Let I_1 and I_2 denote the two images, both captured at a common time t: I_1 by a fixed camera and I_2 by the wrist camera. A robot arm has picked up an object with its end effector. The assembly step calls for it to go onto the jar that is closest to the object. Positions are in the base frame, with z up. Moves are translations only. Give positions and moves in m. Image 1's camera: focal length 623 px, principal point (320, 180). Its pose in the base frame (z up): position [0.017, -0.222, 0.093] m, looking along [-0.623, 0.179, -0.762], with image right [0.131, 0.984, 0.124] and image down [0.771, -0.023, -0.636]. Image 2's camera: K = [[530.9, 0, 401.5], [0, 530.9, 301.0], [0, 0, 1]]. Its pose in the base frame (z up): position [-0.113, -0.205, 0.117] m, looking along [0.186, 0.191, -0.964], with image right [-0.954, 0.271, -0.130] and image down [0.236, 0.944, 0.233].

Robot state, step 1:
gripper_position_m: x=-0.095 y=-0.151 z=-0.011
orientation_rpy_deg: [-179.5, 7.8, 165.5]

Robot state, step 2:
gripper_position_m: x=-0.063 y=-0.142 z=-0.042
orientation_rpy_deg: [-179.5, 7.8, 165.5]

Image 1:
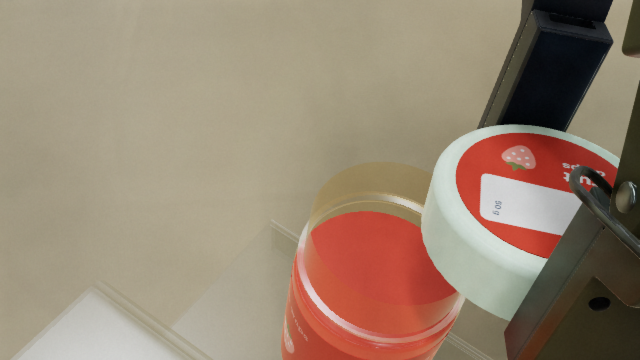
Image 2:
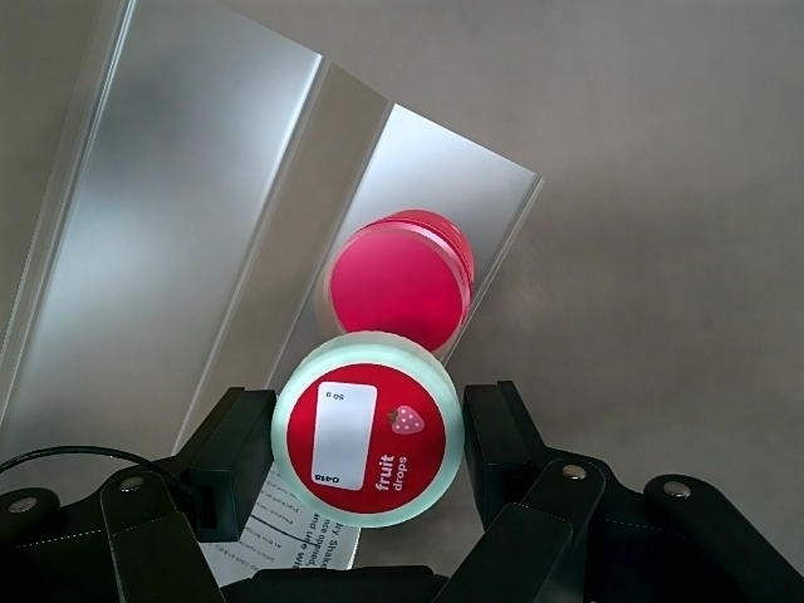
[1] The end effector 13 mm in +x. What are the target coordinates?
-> x=-0.050 y=-0.142 z=-0.042
